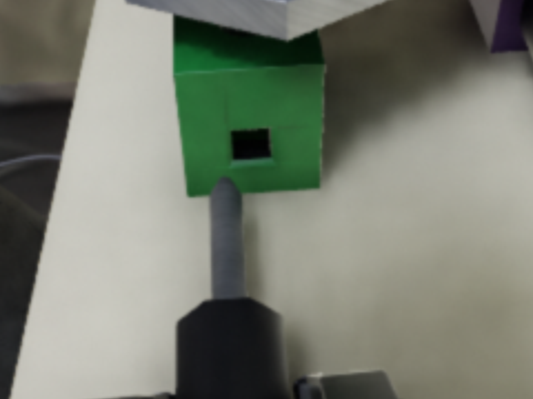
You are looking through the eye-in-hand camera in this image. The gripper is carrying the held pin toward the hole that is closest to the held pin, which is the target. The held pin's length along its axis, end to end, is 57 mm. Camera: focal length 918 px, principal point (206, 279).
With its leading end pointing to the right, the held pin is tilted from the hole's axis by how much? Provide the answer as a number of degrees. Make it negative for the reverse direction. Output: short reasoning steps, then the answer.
Leading end at (224, 179)
30 mm back along its center line: (231, 334)
If it were straight, that would be at (230, 332)
The difference has a component of 0.9 px to the right
At about 7.53 px/mm, that's 0.9 / 7.53 = 0.1 mm
Its rear end leans asin(0.1 / 30) = 0° that way
So: 0
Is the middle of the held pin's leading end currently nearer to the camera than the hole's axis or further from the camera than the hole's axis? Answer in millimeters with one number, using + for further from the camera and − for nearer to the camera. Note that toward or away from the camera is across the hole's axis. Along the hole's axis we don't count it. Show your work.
Leading end at (224, 179), hole at (251, 146)
Gap along the axis ≈ 5.7 mm
Pushed straight in, it lands at (224, 155)
Its miss has a component of 7.2 px further from the camera
Scale that way ≈ 4.86 px/mm
Offset = 7.2 / 4.86 = 1.5 mm
So: 1.5
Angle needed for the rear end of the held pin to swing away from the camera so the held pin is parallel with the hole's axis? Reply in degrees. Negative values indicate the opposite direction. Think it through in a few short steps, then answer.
If it were straight, the held pin would be seen about 42° from end-on
It's seen about 43° from end-on
Its rear end leans 43 - 42 = 1° further from the camera, so its leading end points nearer to the camera
So: -1
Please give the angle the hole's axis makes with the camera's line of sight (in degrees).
40°
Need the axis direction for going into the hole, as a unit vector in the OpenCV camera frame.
[-0.01, -0.75, 0.66]
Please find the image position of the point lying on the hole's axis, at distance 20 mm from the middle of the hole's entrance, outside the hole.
(257, 238)
